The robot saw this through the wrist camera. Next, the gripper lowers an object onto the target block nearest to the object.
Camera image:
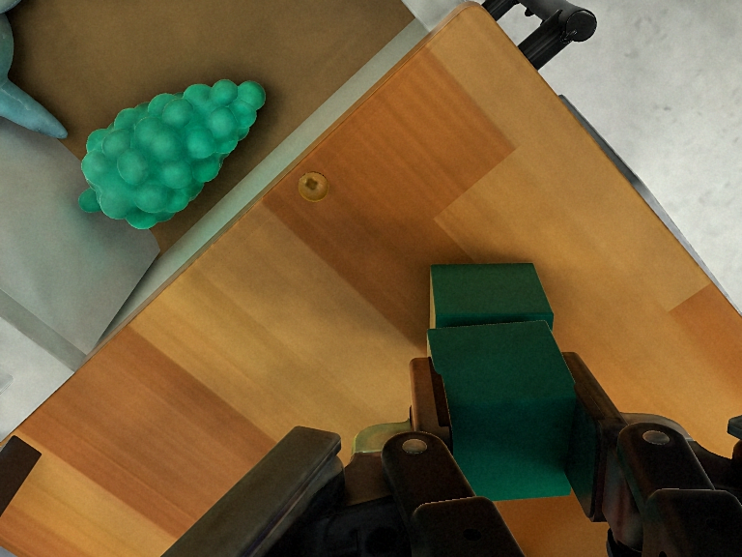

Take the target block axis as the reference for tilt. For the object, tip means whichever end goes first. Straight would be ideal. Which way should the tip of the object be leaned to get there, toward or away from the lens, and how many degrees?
Away from the lens, 3°
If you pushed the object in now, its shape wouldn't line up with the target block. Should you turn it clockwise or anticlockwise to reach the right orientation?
Turn it clockwise.
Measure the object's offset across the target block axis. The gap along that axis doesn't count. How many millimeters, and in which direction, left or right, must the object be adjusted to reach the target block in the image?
2.1 mm, right
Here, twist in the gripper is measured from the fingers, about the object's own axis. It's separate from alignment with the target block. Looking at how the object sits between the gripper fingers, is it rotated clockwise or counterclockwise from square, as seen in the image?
Counterclockwise
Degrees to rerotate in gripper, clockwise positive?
+2°
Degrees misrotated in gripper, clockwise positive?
-2°
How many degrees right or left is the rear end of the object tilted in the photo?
3° right.
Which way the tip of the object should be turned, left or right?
It should be turned to the right.
